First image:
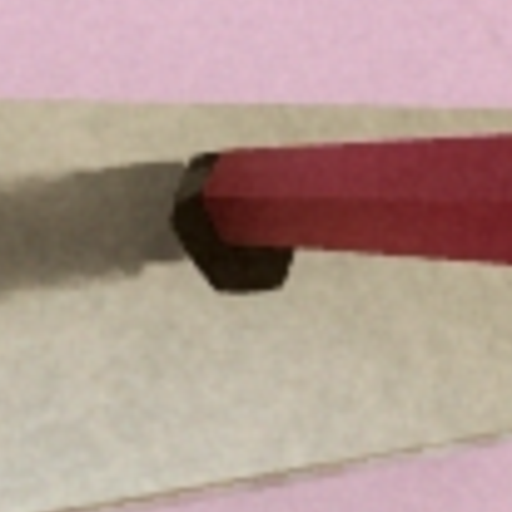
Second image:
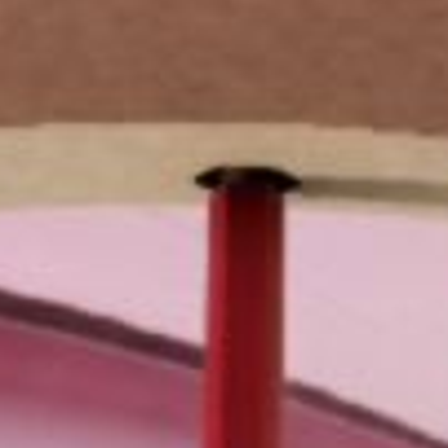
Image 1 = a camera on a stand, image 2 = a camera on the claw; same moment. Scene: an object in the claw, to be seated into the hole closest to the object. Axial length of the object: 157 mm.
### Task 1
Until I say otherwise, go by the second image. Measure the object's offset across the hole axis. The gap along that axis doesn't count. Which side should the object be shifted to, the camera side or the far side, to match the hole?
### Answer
The camera side, 1.6 mm.
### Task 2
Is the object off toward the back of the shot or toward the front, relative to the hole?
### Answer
Toward the back
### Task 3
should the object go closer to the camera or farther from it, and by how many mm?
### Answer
closer to the camera, 1.6 mm
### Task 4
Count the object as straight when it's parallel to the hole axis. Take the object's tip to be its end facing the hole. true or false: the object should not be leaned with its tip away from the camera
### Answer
true
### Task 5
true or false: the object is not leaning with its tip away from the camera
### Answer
false
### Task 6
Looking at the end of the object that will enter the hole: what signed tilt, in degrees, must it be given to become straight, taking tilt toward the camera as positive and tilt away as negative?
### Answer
18°
